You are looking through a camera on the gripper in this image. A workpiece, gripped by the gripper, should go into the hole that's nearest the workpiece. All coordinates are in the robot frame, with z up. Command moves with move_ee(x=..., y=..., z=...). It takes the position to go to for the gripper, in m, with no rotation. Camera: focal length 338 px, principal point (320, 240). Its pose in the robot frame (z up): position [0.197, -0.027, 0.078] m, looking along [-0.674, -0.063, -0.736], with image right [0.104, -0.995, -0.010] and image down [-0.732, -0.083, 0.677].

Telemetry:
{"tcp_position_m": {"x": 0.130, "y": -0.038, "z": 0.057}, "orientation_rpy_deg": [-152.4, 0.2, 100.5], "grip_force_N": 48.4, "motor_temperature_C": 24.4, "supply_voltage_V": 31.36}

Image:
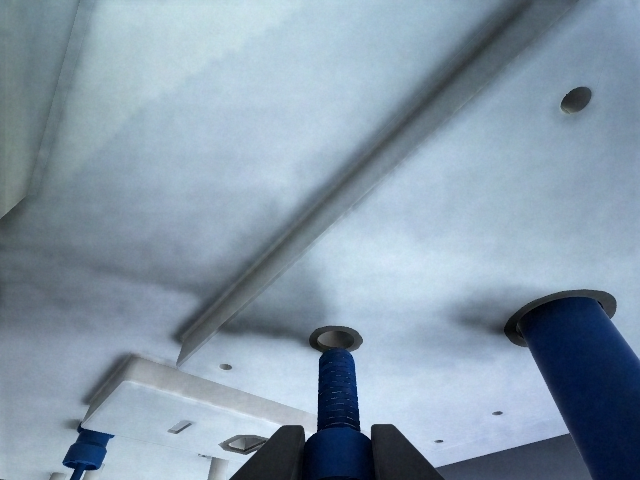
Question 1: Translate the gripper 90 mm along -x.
move_ee(x=0.040, y=-0.038, z=0.057)
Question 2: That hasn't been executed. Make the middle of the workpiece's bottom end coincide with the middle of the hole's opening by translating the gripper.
move_ee(x=0.132, y=-0.038, z=0.053)
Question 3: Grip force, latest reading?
48.4 N
